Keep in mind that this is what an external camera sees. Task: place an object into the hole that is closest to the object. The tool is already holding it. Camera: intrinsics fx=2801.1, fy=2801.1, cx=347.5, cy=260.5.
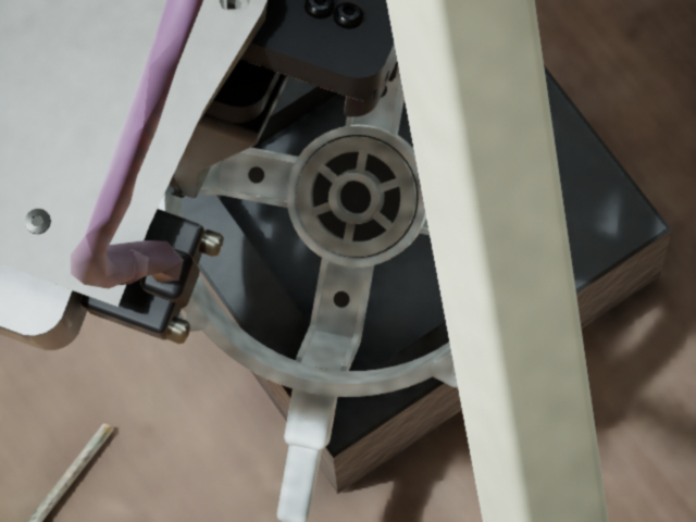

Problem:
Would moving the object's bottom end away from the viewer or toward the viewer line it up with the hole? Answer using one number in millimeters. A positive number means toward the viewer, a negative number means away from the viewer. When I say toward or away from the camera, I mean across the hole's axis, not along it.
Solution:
-7.8
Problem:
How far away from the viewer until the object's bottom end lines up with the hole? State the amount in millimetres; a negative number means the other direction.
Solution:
7.8
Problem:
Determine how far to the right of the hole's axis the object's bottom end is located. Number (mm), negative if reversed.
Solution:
-6.2
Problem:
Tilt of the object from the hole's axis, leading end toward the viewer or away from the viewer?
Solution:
Away
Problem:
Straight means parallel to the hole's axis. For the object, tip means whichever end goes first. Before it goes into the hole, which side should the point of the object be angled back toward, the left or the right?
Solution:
It should be angled back toward the left.
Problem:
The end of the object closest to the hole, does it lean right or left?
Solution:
It leans right.
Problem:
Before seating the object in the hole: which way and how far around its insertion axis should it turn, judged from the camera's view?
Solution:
counterclockwise 2°
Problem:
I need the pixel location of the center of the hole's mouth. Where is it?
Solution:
[387, 197]
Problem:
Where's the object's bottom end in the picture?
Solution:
[361, 194]
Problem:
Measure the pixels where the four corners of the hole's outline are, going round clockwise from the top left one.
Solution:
[195, 165], [421, 18], [582, 229], [351, 383]
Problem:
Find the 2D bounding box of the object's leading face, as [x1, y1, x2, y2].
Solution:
[191, 20, 534, 365]
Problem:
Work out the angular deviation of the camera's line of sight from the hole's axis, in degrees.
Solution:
20
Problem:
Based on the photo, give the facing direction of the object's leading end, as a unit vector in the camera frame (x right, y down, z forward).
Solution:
[0.15, -0.10, 0.98]
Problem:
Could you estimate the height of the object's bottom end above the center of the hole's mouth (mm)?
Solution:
24.6
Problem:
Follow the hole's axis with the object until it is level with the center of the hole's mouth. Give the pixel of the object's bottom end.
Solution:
[363, 228]
